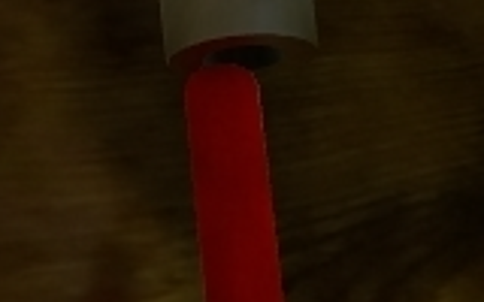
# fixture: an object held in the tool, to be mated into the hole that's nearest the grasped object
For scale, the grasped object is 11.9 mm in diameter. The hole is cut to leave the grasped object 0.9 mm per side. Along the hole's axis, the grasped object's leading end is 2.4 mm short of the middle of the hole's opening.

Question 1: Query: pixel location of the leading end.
[219, 74]
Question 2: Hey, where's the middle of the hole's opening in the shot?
[243, 58]
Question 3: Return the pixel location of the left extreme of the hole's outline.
[201, 62]
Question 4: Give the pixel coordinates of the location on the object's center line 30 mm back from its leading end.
[238, 246]
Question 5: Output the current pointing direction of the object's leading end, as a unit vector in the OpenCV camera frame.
[-0.13, -0.95, 0.27]
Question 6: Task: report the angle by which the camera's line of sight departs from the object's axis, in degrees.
64°
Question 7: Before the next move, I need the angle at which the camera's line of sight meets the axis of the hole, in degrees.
73°
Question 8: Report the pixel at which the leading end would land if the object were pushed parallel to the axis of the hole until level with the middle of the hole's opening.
[218, 60]
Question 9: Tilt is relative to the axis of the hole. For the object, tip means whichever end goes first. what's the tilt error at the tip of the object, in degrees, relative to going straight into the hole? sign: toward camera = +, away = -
-10°
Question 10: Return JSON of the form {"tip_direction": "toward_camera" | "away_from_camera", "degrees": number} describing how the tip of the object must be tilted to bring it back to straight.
{"tip_direction": "toward_camera", "degrees": 10}
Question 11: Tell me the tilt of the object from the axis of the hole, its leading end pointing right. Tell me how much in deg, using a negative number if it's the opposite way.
0
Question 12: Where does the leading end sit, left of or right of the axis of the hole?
Left
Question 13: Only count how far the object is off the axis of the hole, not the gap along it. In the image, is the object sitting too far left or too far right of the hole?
Left
